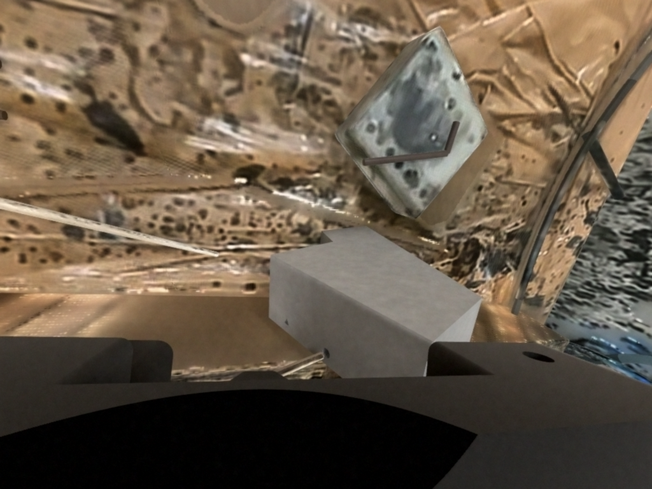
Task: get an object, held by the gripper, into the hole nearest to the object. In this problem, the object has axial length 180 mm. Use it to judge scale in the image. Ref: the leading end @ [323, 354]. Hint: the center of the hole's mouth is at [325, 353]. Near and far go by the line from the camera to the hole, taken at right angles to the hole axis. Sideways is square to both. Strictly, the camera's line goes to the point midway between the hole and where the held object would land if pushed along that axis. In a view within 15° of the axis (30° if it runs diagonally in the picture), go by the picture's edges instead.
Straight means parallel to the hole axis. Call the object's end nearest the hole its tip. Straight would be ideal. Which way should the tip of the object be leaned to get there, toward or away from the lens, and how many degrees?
Away from the lens, 9°
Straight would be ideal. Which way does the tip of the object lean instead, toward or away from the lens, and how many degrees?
Toward the lens, 9°
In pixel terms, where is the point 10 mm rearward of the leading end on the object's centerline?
[304, 362]
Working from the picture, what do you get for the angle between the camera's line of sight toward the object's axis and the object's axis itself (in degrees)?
65
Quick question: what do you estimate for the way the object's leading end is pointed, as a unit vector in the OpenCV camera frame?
[0.84, -0.14, 0.53]
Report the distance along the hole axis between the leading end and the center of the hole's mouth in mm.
1.6 mm
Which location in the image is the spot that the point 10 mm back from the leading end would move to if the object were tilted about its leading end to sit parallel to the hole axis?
[306, 364]
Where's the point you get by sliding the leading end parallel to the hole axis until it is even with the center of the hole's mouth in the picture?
[325, 353]
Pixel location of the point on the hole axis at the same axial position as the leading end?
[323, 354]
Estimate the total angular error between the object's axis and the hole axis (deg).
11
